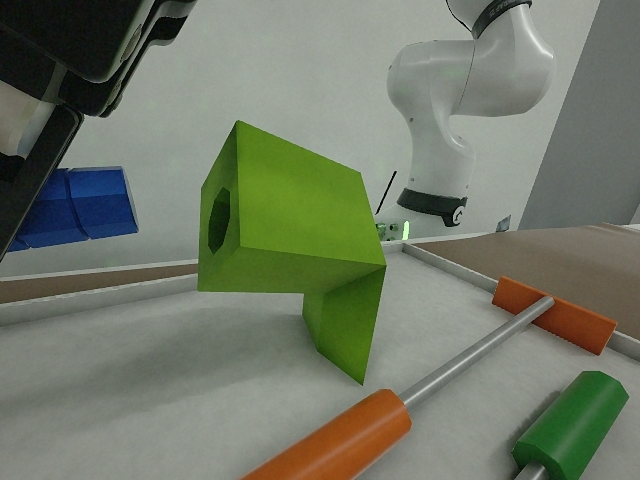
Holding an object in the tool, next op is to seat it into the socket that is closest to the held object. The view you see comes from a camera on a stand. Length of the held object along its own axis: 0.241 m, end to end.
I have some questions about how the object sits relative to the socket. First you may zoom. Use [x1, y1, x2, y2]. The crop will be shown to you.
[10, 110, 250, 350]
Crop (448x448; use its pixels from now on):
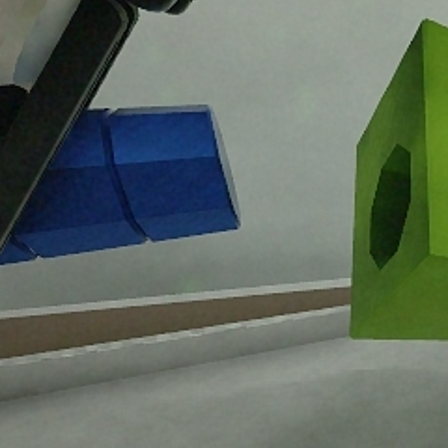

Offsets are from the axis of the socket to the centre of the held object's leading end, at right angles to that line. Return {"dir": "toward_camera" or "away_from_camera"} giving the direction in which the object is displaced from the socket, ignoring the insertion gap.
{"dir": "away_from_camera"}

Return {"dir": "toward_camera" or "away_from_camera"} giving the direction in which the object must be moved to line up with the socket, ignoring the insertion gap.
{"dir": "toward_camera"}

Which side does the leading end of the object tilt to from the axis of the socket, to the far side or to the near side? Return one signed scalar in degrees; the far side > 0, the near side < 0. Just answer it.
-4

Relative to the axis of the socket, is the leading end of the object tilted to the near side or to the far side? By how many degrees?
4° to the near side

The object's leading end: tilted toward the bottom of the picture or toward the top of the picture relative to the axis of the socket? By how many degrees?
20° up
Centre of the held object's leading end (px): [226, 167]
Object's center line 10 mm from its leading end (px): [131, 176]
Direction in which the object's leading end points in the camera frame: [0.84, -0.19, 0.51]
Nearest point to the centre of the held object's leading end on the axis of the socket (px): [225, 176]
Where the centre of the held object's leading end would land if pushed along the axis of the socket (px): [381, 196]
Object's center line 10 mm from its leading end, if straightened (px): [129, 148]
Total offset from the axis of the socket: 5.0 mm
